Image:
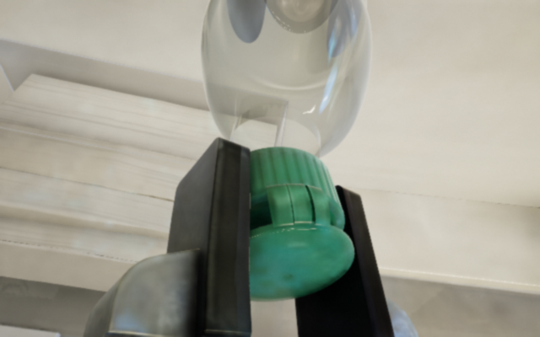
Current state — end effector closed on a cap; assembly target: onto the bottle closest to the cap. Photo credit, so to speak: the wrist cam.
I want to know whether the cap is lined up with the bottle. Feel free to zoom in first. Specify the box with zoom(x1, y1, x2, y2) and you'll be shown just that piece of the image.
zoom(130, 27, 440, 337)
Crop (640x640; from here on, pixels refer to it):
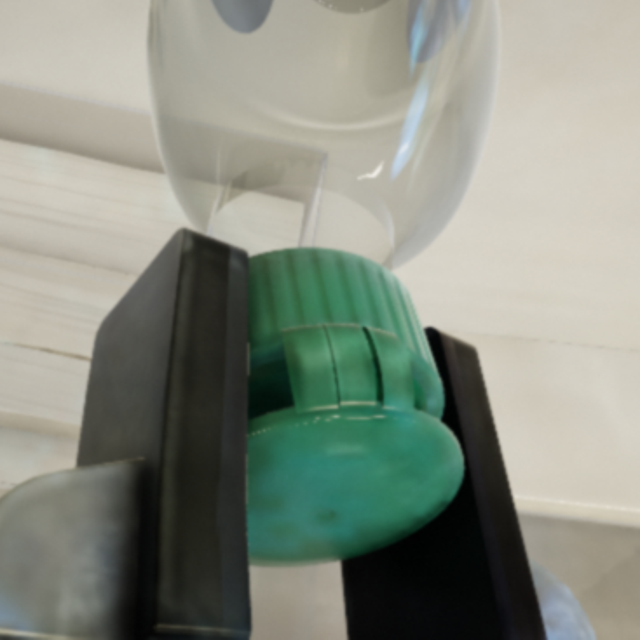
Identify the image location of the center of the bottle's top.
(301, 232)
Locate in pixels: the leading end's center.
(291, 342)
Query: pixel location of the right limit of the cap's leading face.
(413, 337)
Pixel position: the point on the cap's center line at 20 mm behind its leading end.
(319, 496)
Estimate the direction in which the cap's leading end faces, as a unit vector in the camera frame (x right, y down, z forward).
[-0.14, -0.70, 0.70]
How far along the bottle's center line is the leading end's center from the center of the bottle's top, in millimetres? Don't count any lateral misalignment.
15 mm
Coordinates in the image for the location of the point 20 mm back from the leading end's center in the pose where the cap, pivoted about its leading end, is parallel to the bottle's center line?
(269, 505)
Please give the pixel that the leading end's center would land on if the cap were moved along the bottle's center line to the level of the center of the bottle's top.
(303, 247)
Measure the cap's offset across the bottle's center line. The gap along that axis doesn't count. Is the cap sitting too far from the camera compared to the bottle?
Yes
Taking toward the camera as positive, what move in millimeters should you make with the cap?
3 mm
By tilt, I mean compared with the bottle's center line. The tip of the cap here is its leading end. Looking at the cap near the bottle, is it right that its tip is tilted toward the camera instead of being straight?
No
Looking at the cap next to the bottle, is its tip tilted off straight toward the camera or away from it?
Its tip is tilted off away from the camera.
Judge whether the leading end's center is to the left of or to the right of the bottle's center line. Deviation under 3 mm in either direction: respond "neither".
neither
